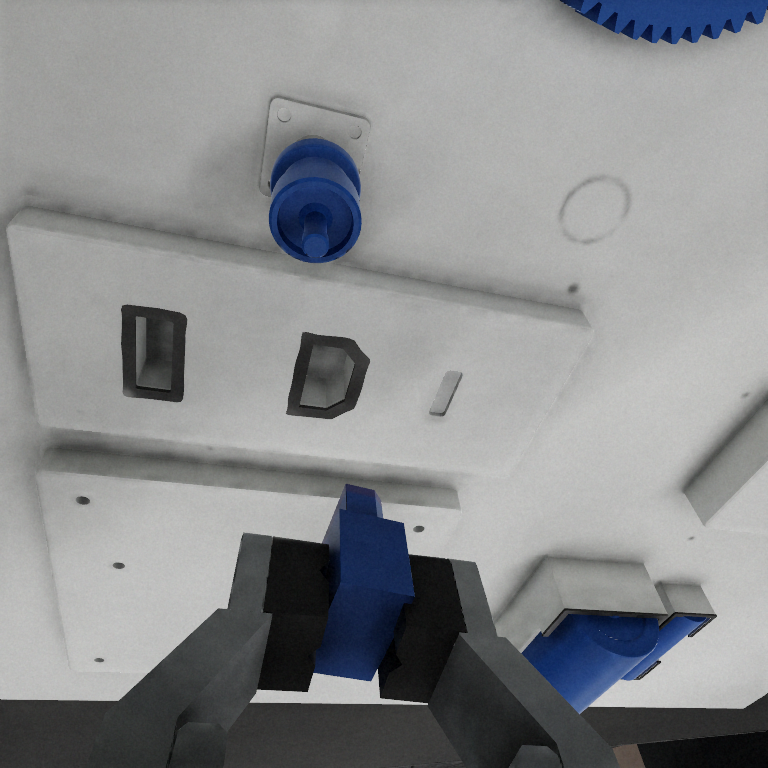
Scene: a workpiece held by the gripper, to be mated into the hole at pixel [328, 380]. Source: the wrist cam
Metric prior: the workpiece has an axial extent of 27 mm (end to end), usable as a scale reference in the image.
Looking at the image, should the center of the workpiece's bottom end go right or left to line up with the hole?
left
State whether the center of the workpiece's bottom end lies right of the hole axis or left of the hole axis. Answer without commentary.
right
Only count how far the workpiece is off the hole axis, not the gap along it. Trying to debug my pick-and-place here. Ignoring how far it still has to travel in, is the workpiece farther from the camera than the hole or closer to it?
Farther
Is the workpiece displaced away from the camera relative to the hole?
Yes
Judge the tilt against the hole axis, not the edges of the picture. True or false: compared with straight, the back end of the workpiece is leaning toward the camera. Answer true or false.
true
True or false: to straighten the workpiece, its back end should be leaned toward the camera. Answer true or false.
false
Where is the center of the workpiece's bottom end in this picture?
[351, 519]
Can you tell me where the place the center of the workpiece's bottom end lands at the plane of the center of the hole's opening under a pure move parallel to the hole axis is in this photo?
[346, 418]
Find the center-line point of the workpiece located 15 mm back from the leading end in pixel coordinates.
[354, 578]
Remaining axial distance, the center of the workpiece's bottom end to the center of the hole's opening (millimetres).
29.1 mm
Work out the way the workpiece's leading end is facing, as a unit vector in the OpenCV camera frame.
[-0.08, -0.48, 0.87]
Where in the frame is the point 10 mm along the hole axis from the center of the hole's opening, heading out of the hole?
[328, 411]
